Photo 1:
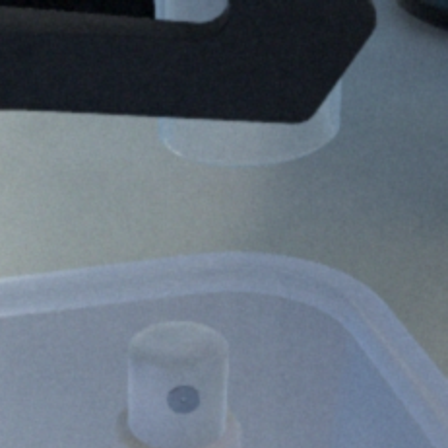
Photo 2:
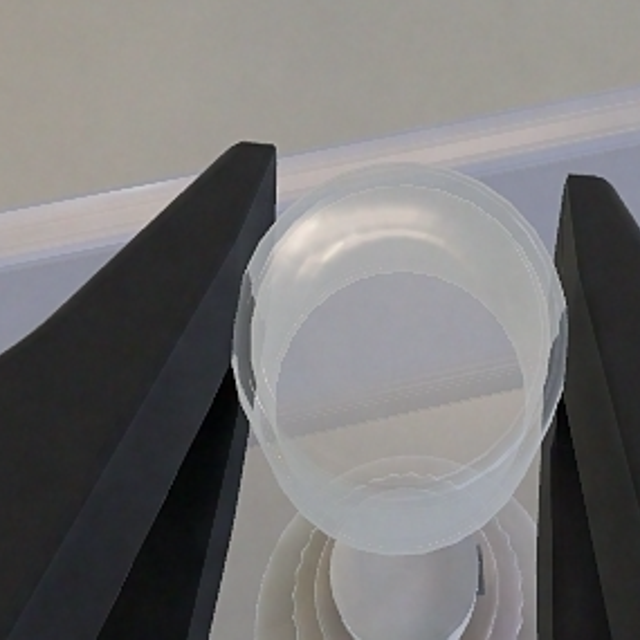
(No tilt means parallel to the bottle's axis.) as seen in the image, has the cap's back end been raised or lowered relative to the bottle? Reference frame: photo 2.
it's been lowered.
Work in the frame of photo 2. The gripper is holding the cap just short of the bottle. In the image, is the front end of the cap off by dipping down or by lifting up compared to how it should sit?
up
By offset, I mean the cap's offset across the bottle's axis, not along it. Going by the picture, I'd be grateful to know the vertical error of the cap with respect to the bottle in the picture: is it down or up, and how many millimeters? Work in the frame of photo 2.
Up, 8 mm
